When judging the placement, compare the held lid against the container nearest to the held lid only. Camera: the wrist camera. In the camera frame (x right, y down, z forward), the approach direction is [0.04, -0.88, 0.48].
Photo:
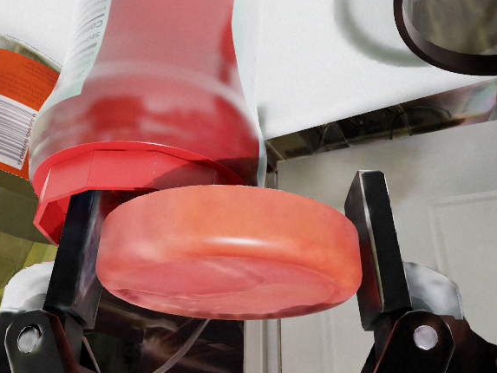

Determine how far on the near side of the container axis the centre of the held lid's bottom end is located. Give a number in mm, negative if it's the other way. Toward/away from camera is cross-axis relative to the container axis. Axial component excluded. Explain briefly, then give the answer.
Leading end at [229, 242], container at [142, 237]
Gap along the axis ≈ 4.0 mm
Pushed straight on, it lands at [230, 228]
Its miss has a component of 16.2 px to the near side
Scale that way ≈ 1.46 px/mm
Offset = 16.2 / 1.46 = 11.1 mm
So: +11.1

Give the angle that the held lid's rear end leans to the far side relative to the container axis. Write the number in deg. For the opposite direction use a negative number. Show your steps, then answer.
Leading end at [229, 242]
10 mm back along its center line: [228, 279]
If it were straight, that would be at [228, 279]
The difference has a component of 0.3 px to the far side
At about 1.33 px/mm, that's 0.3 / 1.33 = 0.2 mm
Its rear end leans asin(0.2 / 10) = 1° that way, so its leading end points to the near side
So: +1

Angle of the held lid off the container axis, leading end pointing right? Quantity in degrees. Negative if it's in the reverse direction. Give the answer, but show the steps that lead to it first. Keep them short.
Leading end at [229, 242]
10 mm back along its center line: [228, 279]
If it were straight, that would be at [228, 279]
The difference has a component of 0.1 px right
At about 3.96 px/mm, that's 0.1 / 3.96 = 0.0 mm
Its rear end leans asin(0.0 / 10) = 0° that way
So: 0

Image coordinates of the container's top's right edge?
[244, 245]

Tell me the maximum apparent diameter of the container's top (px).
211

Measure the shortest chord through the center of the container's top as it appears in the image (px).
82

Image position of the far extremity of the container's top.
[146, 271]

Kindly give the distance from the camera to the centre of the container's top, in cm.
13.5 cm

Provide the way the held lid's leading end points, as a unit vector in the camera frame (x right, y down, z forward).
[0.04, -0.88, 0.46]
